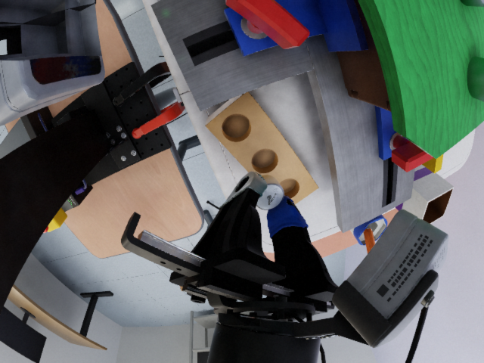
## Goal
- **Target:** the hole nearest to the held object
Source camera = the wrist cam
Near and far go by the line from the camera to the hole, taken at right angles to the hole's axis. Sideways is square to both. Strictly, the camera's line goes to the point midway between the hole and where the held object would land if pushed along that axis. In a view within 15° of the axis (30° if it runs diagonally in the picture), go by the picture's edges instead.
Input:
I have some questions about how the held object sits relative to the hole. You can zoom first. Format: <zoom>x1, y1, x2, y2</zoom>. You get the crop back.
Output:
<zoom>200, 120, 300, 220</zoom>
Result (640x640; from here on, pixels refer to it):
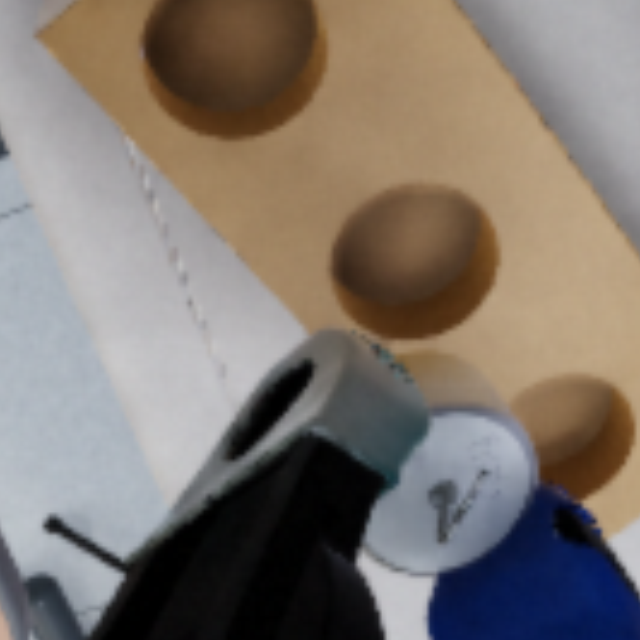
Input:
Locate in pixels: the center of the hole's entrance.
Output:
[415, 263]
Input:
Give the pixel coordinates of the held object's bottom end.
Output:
[411, 434]
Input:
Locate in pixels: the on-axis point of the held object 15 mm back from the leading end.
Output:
[445, 495]
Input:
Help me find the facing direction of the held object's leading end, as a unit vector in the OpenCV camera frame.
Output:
[-0.19, -0.46, 0.87]
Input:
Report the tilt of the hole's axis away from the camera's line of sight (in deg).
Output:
28°
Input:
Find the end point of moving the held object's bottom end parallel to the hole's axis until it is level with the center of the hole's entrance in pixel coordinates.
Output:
[369, 316]
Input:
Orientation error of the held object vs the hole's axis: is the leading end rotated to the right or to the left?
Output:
left
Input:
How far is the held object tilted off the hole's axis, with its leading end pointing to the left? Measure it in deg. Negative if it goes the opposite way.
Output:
6
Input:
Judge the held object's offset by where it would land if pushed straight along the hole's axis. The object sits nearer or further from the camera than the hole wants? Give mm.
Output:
Further, 5 mm.
